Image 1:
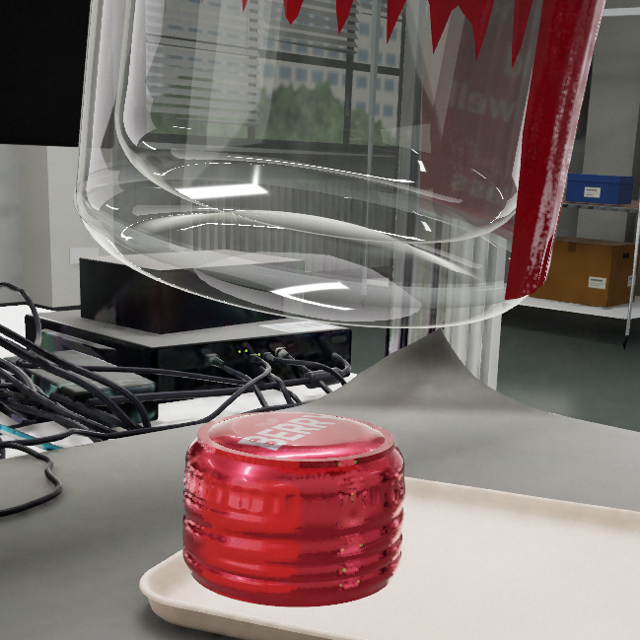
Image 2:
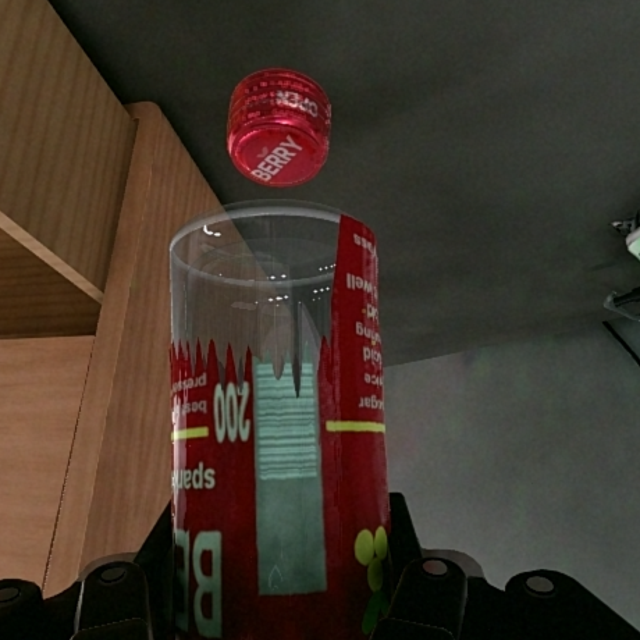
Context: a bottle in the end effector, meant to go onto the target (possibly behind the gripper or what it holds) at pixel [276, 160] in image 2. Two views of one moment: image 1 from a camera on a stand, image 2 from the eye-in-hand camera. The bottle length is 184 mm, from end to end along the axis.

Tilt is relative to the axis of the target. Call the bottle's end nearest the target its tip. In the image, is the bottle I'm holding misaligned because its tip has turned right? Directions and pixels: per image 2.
No

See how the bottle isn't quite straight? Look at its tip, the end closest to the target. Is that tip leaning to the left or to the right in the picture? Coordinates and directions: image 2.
Left

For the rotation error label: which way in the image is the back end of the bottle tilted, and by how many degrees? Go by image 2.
Right, 6°

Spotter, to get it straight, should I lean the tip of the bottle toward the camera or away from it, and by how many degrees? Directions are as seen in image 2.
Away from the camera, 9°

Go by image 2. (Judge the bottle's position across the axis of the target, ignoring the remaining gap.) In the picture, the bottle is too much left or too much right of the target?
Too much right

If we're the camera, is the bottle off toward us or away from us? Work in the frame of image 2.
away from us

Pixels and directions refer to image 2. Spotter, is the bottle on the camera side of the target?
No

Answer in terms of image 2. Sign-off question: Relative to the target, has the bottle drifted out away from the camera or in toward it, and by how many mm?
Out away from the camera, 4.9 mm
